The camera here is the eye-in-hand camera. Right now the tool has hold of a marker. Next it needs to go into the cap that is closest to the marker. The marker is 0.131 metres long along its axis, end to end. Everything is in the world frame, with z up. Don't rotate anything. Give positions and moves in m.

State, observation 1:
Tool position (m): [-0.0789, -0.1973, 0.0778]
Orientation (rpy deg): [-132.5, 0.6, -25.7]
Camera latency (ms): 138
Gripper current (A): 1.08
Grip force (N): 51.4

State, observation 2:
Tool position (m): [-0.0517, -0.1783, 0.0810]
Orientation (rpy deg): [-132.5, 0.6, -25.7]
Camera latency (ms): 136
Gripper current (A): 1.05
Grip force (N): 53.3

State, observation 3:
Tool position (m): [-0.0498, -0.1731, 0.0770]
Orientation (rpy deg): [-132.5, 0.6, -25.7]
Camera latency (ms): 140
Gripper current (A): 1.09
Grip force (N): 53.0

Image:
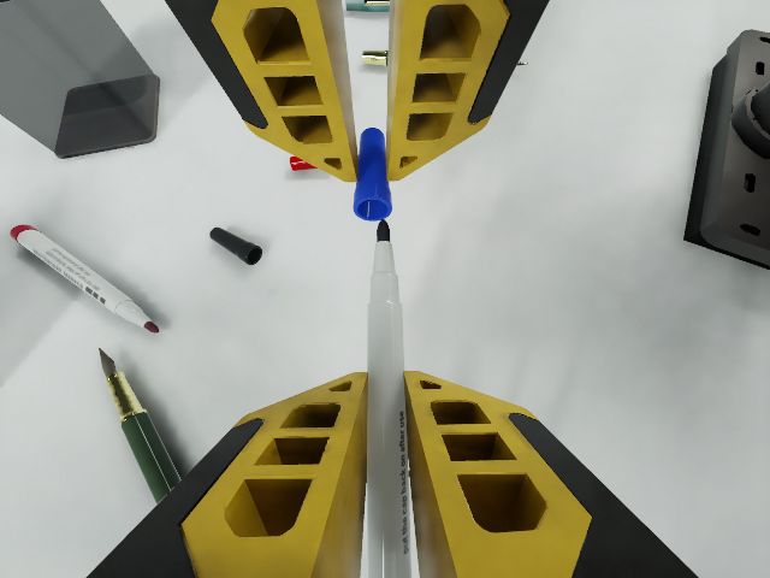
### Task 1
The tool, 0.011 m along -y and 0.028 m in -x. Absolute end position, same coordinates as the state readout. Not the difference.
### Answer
[-0.0778, -0.1841, 0.0770]
